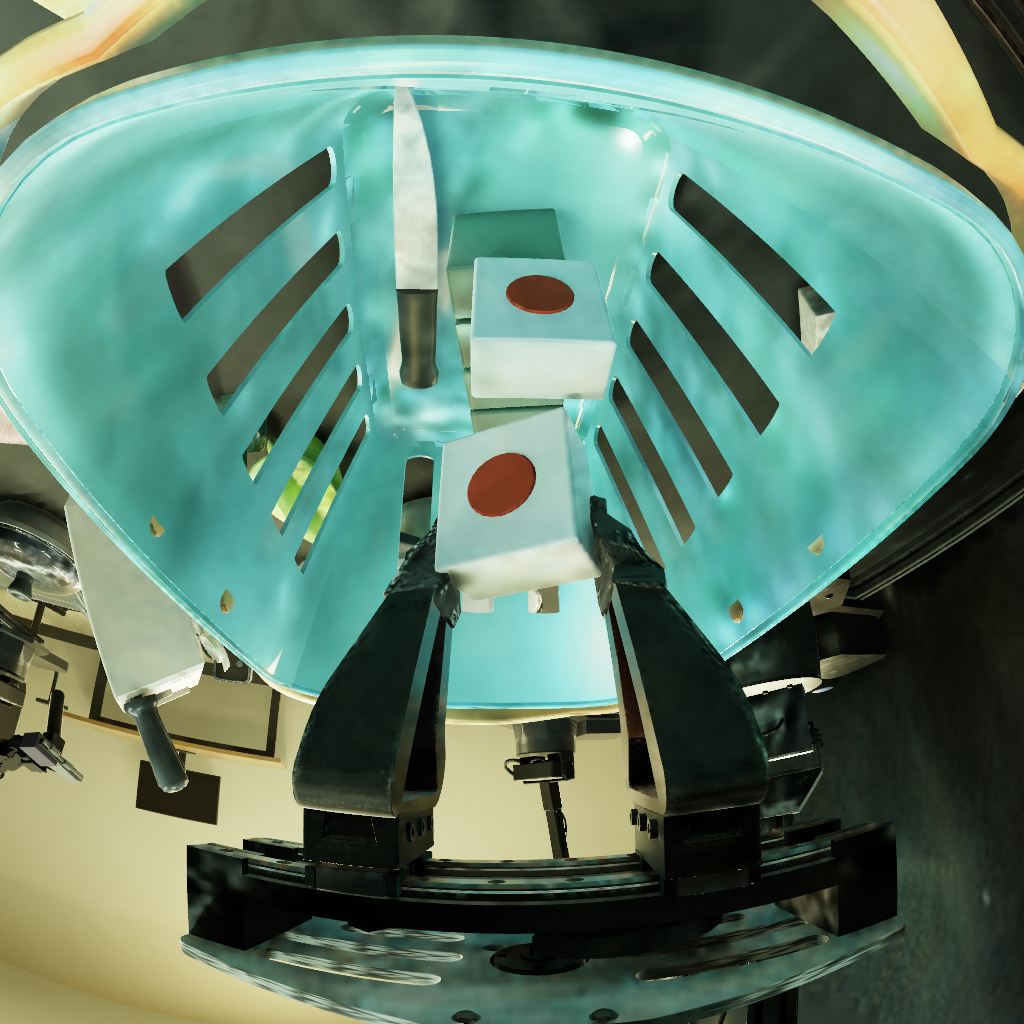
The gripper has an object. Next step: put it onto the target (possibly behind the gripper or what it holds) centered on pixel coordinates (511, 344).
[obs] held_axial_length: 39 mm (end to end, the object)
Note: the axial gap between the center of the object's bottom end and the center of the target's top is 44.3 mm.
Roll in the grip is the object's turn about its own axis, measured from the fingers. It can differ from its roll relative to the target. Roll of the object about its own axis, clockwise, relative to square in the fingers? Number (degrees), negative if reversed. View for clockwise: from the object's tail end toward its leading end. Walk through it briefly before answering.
Across its leading end, its midline runs from (459,462) to (576,428)
Square in the fingers, that would run from (452,450) to (579,442)
So it's rolled about 19° counterclockwise
=> -19

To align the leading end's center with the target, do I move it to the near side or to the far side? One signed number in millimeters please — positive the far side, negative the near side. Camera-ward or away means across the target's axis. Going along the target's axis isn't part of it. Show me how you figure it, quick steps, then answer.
Leading end at (515,446), target at (511,344)
Gap along the axis ≈ 44.3 mm
Pushed straight on, it lands at (512,342)
Its miss has a component of 1.3 px to the near side
Scale that way ≈ 2.31 px/mm
Offset = 1.3 / 2.31 = 0.6 mm
=> +0.6

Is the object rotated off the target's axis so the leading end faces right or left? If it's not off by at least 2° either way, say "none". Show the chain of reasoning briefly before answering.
Leading end at (515,446)
30 mm back along its center line: (518,541)
If it were straight, that would be at (519,542)
The difference has a component of 0.7 px left
At about 4.13 px/mm, that's 0.7 / 4.13 = 0.2 mm
Its tail end leans asin(0.2 / 30) = 0° that way
=> none

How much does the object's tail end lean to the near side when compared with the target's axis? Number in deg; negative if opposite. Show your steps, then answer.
Leading end at (515,446)
30 mm back along its center line: (518,541)
If it were straight, that would be at (519,542)
The difference has a component of 0.6 px to the near side
At about 2.0 px/mm, that's 0.6 / 2.0 = 0.3 mm
Its tail end leans asin(0.3 / 30) = 1° that way, so its leading end points to the far side
=> +1

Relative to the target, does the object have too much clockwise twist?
No.

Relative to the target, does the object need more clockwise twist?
Yes.

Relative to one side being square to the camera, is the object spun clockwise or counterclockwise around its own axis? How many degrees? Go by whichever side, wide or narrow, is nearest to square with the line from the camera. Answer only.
22° counterclockwise
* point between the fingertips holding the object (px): (525,524)
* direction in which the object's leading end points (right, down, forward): [-0.02, -0.84, 0.54]
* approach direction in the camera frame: [-0.02, -0.85, 0.53]
